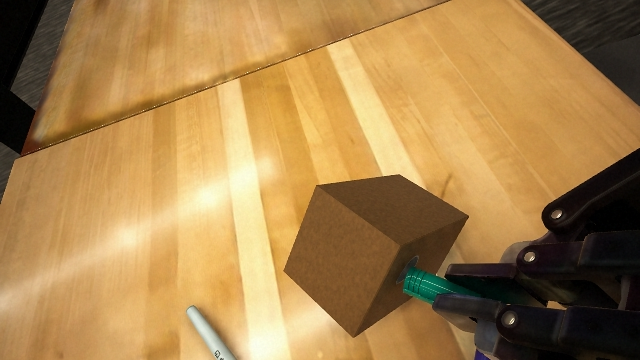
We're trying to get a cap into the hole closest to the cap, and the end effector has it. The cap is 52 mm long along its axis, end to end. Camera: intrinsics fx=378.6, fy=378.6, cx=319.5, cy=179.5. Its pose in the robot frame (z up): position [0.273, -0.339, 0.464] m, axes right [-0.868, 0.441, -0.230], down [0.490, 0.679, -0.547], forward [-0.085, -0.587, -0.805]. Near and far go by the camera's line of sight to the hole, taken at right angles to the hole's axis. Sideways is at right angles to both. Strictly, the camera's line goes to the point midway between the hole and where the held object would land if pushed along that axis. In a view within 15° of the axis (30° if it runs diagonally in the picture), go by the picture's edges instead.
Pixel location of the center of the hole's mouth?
(407, 270)

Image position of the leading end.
(407, 279)

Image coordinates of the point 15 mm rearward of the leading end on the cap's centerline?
(437, 291)

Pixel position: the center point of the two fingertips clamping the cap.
(453, 296)

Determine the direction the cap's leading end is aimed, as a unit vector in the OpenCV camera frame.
[-0.84, -0.26, 0.48]

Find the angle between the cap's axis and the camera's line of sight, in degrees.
78°

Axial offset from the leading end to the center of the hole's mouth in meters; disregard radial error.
0.0046 m

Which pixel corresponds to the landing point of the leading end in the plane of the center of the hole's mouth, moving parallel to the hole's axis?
(399, 273)

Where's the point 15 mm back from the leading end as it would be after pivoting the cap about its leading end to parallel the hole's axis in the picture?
(433, 299)

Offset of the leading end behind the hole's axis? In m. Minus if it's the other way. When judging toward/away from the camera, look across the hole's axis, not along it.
-0.0088

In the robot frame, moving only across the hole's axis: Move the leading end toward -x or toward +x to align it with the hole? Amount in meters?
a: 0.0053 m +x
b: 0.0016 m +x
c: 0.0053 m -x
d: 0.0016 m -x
c

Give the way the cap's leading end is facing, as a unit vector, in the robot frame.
[0.56, -0.83, -0.05]

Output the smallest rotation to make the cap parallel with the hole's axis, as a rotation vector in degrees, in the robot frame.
[-3, -1, -16]
